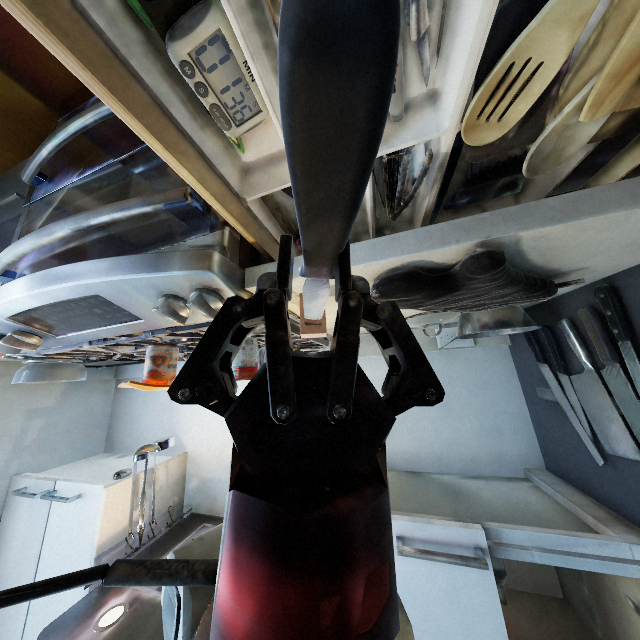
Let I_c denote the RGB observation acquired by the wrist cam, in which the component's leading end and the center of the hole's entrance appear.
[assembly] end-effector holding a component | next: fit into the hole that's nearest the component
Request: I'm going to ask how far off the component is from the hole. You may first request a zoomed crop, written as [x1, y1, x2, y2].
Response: [260, 270, 360, 370]
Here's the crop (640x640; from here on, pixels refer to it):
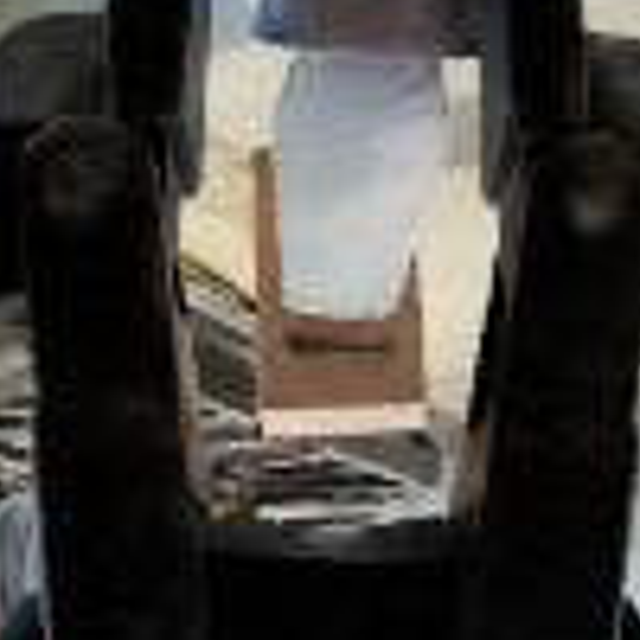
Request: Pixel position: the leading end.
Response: (340, 315)
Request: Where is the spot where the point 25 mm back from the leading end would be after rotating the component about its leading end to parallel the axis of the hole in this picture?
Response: (341, 286)
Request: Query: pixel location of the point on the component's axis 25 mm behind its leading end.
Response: (342, 288)
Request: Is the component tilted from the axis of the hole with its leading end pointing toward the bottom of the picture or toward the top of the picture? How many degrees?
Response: up, 1°
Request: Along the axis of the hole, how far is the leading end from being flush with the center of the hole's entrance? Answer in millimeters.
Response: Can't tell exactly when looking along the axis: roughly 32 to 69 mm. A side view would help.
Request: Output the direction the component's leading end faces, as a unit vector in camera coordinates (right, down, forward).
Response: [-0.05, 0.24, 0.97]
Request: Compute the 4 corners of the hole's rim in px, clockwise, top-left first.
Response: (281, 334), (393, 329), (394, 351), (282, 356)
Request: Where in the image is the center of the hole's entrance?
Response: (338, 342)
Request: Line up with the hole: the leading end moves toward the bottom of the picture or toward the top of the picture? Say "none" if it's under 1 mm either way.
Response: up
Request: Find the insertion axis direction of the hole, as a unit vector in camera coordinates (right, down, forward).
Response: [-0.04, 0.25, 0.97]
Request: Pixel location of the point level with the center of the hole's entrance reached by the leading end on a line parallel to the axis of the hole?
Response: (339, 361)
